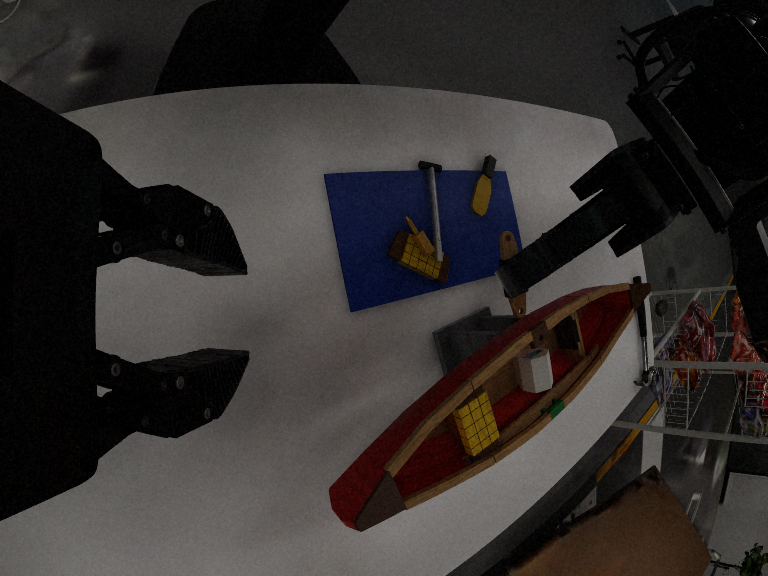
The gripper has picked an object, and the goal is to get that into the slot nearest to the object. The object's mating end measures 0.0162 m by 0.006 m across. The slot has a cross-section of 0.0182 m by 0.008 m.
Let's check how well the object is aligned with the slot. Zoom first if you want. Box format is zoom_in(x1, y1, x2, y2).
zoom_in(470, 290, 570, 390)
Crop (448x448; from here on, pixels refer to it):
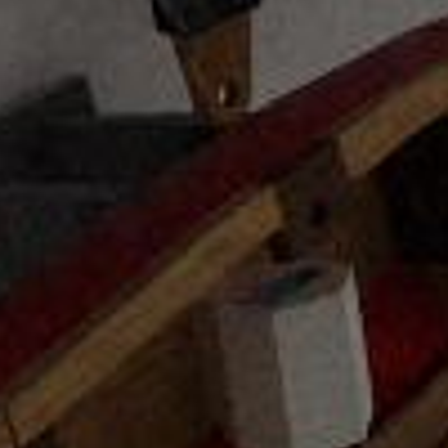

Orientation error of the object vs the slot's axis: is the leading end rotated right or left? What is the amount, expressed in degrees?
Left, 2.4°

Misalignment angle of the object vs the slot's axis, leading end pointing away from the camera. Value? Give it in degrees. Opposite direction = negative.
+7.8

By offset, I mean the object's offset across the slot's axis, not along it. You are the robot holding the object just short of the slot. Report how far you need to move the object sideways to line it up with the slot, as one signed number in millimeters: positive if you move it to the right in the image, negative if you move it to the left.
+6.1 mm

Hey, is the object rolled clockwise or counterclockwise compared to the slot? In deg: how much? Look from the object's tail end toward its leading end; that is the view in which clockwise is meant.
Hard to tell from this view: probably between 24.0° clockwise and 4.0° counterclockwise. I'd look again from closer, or from another side.

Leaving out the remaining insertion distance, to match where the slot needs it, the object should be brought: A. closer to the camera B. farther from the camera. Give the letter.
A
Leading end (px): (226, 123)
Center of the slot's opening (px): (284, 286)
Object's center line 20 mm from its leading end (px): (212, 35)
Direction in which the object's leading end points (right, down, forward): [0.25, 0.94, 0.22]
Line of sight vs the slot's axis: 70.9°
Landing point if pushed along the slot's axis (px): (254, 276)
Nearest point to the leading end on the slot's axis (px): (256, 129)
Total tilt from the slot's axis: 8.1°
